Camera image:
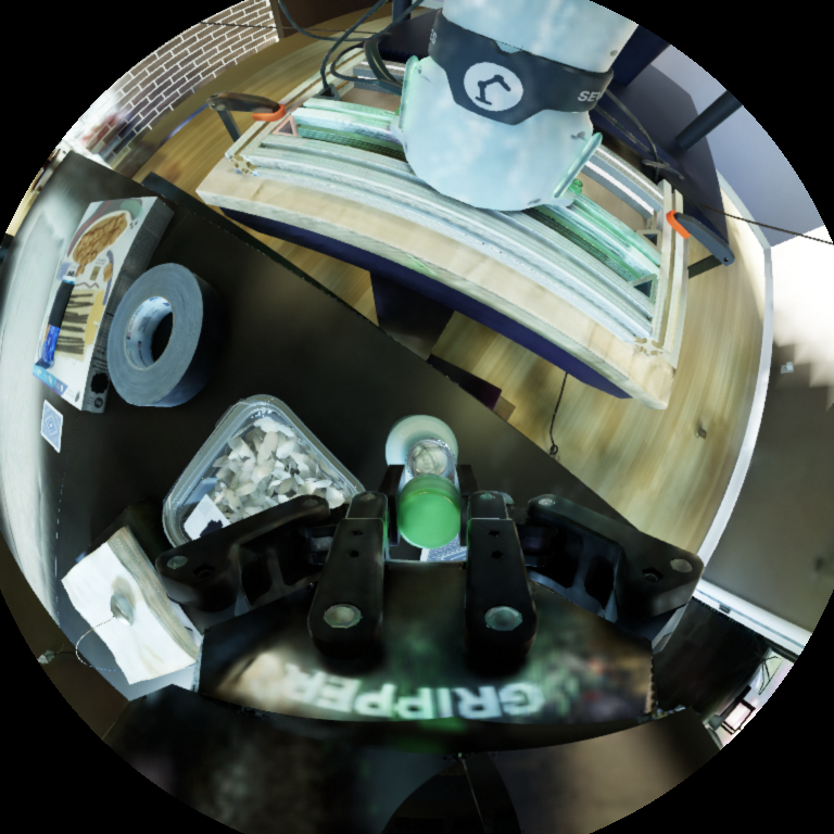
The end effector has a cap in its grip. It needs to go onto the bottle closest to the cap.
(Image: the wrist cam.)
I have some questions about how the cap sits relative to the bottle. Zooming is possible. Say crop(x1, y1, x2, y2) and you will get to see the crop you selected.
crop(340, 430, 490, 580)
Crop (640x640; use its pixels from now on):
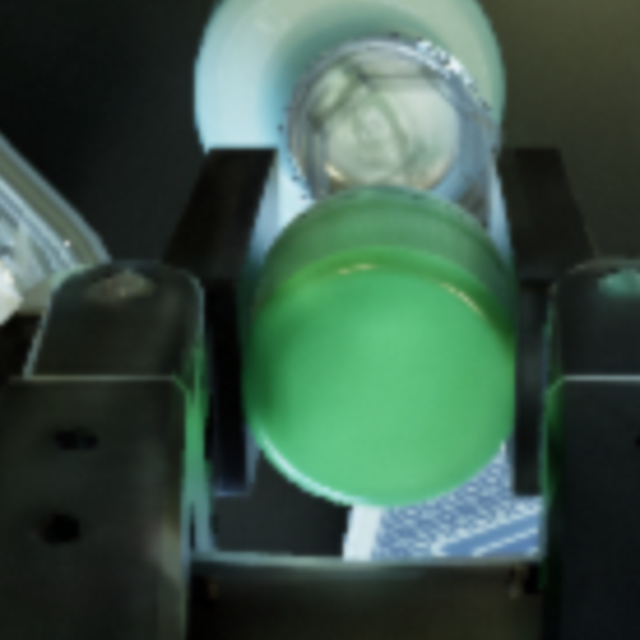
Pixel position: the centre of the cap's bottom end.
(383, 307)
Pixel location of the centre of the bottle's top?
(408, 170)
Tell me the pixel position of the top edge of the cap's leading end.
(384, 182)
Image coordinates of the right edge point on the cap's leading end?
(513, 307)
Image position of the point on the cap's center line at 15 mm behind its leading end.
(381, 365)
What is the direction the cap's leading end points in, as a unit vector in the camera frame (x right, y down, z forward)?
[0.05, -0.08, 1.00]
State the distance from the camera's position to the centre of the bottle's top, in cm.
13.7 cm
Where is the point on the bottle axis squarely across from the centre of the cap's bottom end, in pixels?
(418, 184)
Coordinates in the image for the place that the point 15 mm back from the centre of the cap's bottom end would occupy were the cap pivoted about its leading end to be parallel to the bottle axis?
(402, 353)
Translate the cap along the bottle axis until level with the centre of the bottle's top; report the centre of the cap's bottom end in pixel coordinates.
(375, 287)
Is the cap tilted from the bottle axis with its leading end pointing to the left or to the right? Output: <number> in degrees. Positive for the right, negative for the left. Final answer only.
7
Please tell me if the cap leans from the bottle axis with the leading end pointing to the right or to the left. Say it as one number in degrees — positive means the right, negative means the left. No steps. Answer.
7
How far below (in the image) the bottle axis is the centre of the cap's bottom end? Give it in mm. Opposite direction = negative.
12.4
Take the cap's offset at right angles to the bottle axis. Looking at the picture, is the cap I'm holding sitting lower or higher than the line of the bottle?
lower
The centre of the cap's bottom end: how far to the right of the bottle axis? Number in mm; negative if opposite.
-3.4
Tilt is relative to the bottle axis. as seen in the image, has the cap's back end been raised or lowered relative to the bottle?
it's been lowered.
